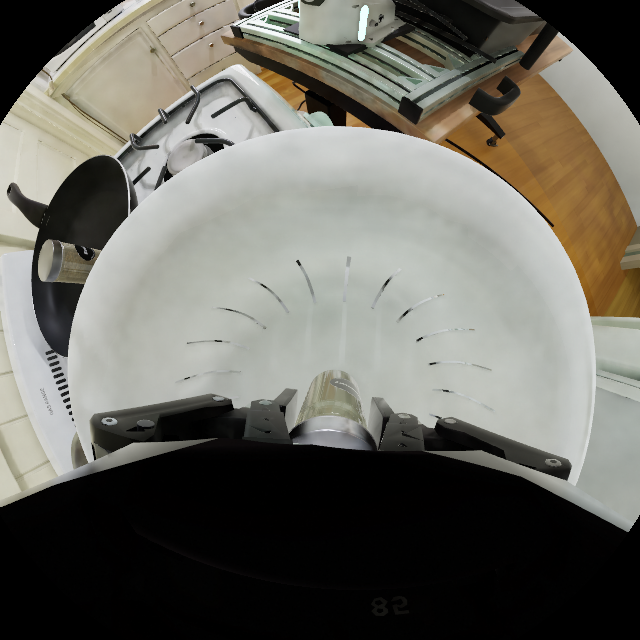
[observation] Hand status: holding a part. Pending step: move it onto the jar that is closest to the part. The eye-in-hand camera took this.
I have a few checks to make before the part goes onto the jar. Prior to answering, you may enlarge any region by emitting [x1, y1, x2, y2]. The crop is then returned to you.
[240, 340, 410, 510]
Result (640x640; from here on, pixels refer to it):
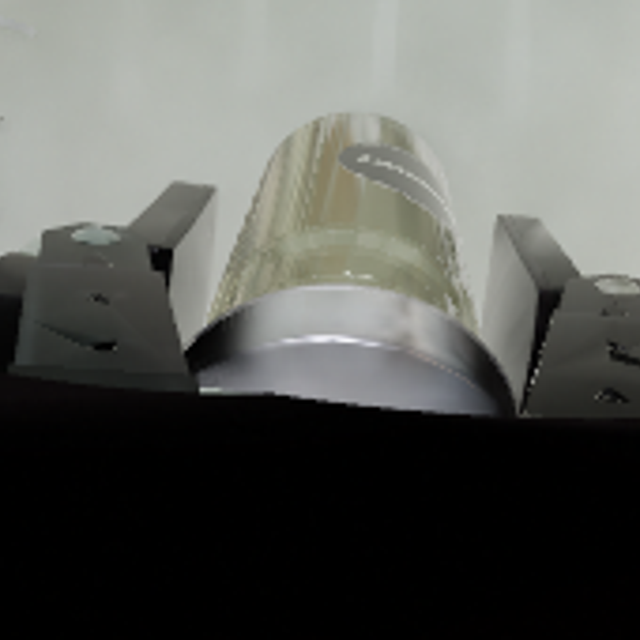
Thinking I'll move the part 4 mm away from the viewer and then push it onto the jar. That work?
Yes. It's already straight, so go ahead.
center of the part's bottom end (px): x=336, y=440
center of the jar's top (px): x=338, y=395
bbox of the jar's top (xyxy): [203, 274, 474, 500]
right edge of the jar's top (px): x=474, y=402
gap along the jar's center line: 19 mm
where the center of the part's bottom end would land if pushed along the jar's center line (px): x=342, y=368
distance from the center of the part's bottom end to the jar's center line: 4 mm
